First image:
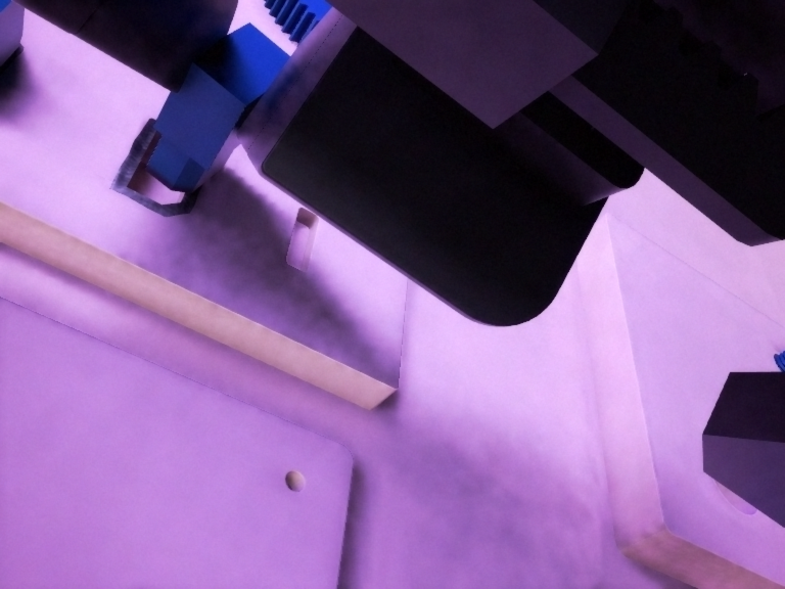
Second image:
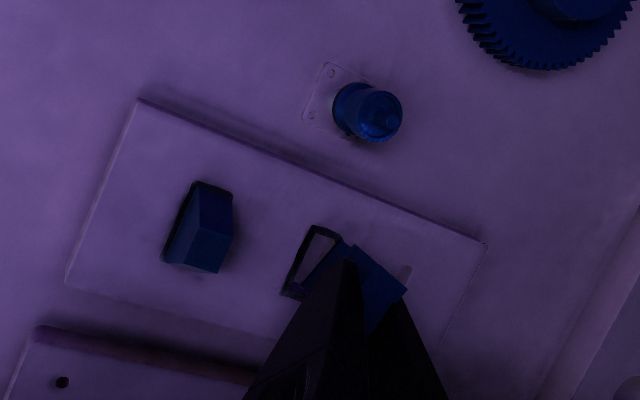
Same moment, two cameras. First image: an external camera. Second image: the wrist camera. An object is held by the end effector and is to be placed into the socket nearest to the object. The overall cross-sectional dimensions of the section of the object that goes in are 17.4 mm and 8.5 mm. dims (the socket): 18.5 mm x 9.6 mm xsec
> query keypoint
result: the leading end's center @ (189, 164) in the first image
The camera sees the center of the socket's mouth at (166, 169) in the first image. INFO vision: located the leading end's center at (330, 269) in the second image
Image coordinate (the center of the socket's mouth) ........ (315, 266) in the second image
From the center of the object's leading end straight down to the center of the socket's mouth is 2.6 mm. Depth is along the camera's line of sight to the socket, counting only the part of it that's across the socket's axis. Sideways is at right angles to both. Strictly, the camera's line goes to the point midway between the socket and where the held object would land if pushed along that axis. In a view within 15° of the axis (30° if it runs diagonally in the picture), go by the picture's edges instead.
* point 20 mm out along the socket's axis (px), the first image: (210, 91)
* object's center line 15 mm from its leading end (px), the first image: (222, 106)
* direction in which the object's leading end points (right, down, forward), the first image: [-0.55, 0.56, 0.62]
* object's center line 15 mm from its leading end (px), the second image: (350, 291)
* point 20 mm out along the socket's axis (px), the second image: (342, 296)
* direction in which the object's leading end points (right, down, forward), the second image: [-0.34, -0.28, 0.90]
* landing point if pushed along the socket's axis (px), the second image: (326, 266)
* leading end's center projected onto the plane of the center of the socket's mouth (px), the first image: (184, 173)
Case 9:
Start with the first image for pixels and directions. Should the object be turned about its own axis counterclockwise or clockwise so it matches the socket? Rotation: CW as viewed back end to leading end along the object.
counterclockwise
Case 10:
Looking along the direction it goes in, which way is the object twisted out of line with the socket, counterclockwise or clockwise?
It's twisted 17° clockwise out of line.
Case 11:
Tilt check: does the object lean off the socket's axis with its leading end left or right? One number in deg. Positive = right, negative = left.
1
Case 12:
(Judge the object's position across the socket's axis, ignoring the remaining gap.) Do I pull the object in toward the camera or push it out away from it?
Pull it in toward the camera, 1 mm.
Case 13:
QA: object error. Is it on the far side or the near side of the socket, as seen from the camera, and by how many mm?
Far side, 1 mm
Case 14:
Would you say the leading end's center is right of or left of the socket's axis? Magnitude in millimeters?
3 mm right
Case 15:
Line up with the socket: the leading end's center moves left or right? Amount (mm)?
3 mm left
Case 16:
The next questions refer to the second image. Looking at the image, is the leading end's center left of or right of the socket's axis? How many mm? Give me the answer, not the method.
2 mm right
